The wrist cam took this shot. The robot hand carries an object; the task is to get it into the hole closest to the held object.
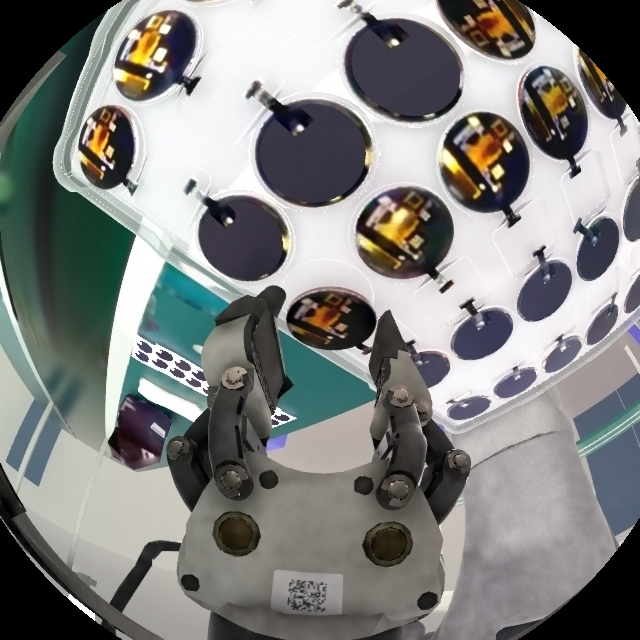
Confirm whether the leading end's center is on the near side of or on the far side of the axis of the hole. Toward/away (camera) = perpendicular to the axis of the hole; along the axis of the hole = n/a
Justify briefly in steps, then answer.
Leading end at (331, 319), hole at (326, 302)
Gap along the axis ≈ 6.7 mm
Pushed straight in, it lands at (331, 311)
Its miss has a component of 8.8 px to the far side
Scale that way ≈ 1.49 px/mm
Offset = 8.8 / 1.49 = 5.9 mm
Answer: Far side
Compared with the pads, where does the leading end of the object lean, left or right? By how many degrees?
Hard to tell from this view: somewhere between 11° left and 19° right. I'd look again from closer, or from another side.
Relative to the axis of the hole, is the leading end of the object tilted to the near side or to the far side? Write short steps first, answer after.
If it were straight, the object would be seen about 42° from end-on
It's seen about 48° from end-on
Its tail end leans 48 - 42 = 6° to the far side, so its leading end points to the near side
Answer: Near side
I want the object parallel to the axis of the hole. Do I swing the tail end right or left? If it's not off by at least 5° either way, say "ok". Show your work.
Leading end at (331, 319)
10 mm back along its center line: (330, 335)
If it were straight, that would be at (330, 333)
The difference has a component of 0.3 px right
At about 2.08 px/mm, that's 0.3 / 2.08 = 0.1 mm
Its tail end leans asin(0.1 / 10) = 1° that way, so its leading end points left
Answer: ok
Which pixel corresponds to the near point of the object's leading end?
(334, 285)
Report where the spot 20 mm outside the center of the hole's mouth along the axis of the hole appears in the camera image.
(324, 329)
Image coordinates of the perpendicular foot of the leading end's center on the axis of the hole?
(325, 310)
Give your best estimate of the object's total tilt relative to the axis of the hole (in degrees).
6°
